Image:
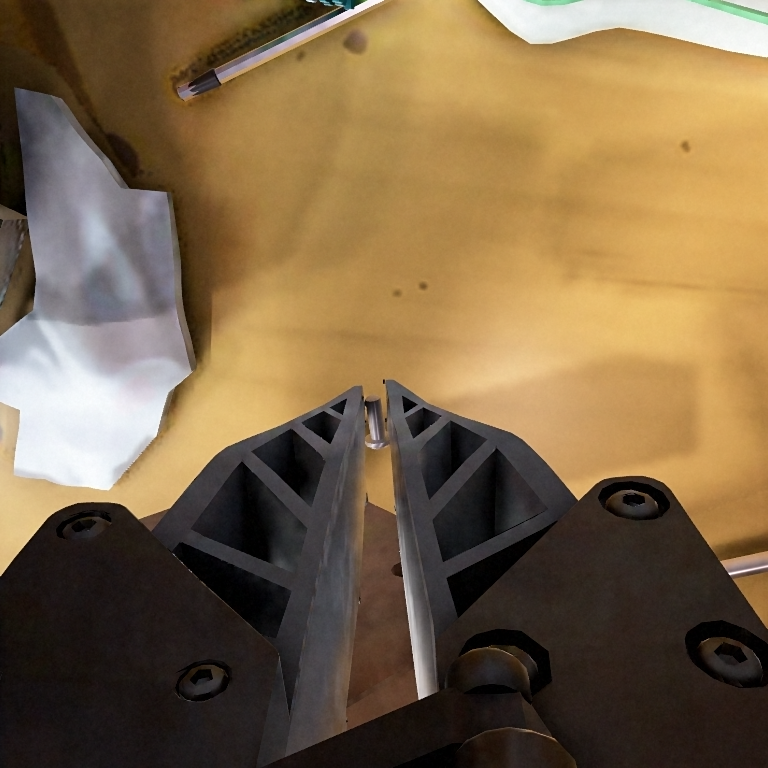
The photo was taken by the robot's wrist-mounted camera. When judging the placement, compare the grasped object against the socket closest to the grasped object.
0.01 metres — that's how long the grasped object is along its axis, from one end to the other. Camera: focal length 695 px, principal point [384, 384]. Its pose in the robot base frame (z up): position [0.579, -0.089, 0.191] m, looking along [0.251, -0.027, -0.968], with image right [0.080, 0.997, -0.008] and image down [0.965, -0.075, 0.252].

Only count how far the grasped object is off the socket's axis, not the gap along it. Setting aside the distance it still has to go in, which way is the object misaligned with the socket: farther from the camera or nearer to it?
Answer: Nearer
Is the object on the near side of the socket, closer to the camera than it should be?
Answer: Yes
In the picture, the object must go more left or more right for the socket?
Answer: More right
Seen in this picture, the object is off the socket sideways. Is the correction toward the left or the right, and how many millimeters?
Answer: Toward the right, 2 mm
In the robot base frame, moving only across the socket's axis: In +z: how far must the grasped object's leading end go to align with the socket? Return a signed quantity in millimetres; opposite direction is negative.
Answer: -4
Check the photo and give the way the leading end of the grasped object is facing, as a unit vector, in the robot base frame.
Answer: [0.99, 0.06, -0.11]
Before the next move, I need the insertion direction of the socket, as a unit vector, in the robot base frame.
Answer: [1.00, 0.05, 0.00]
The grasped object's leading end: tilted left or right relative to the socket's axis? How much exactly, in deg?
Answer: 1° right
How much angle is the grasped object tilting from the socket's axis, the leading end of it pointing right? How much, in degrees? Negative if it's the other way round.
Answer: 1
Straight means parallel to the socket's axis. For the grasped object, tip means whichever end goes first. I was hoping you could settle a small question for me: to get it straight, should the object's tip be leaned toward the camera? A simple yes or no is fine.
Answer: Yes
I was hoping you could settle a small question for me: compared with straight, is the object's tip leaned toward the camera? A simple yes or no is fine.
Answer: No
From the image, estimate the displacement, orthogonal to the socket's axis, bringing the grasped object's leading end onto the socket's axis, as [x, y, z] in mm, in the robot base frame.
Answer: [-0.1, 1.6, -4.2]
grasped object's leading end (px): [380, 446]
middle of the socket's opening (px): [406, 568]
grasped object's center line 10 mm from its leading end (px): [372, 395]
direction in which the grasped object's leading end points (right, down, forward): [0.14, 0.93, 0.35]
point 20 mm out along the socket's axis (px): [393, 474]
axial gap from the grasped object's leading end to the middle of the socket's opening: 28 mm
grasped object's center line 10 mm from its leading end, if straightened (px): [372, 393]
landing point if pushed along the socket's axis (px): [398, 580]
